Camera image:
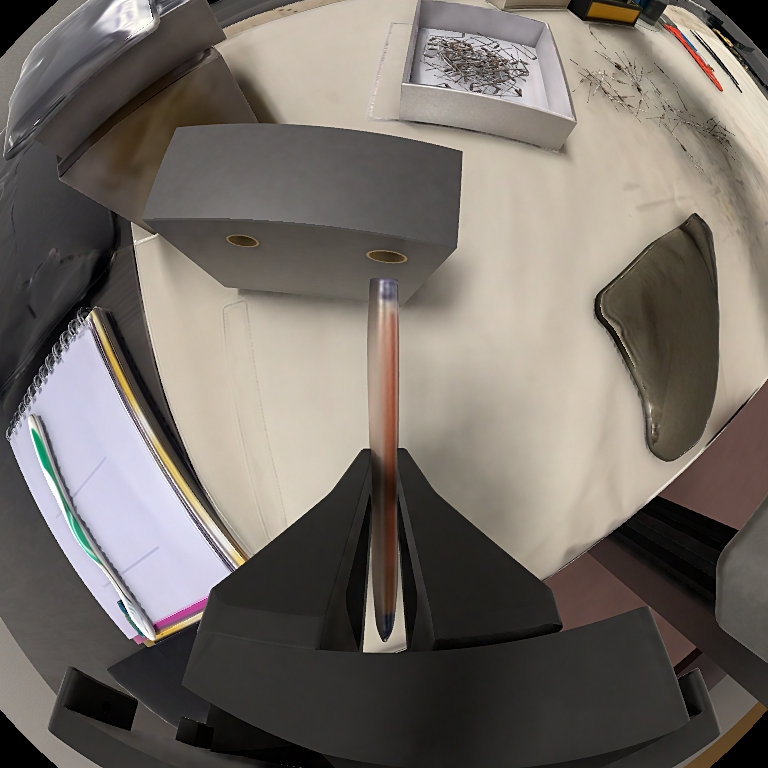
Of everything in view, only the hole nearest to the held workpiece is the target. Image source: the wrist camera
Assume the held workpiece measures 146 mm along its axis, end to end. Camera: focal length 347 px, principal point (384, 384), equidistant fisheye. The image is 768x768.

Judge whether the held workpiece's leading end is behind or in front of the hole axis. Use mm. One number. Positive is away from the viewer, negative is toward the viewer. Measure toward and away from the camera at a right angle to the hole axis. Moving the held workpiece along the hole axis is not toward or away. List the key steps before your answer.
Leading end at (383, 279), hole at (386, 256)
Gap along the axis ≈ 7.5 mm
Pushed straight in, it lands at (386, 258)
Its miss has a component of 1.6 px away from the viewer
Scale that way ≈ 1.04 px/mm
Offset = 1.6 / 1.04 = 1.5 mm
=> 1.5

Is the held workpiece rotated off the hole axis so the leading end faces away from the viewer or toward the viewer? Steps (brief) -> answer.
If it were straight, the held workpiece would be seen about 73° from end-on
It's seen about 78° from end-on
Its tail end leans 78 - 73 = 5° away from the viewer, so its leading end points toward the viewer
=> toward

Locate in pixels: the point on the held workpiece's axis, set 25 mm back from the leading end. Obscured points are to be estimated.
(383, 356)

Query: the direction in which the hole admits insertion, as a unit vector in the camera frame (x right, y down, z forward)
[0.12, -0.99, -0.01]

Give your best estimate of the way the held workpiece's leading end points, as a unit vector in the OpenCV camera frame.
[0.00, -1.00, -0.09]

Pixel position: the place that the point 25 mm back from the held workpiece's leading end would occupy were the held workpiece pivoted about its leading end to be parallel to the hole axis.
(373, 356)

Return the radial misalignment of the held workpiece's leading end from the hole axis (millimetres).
1.5
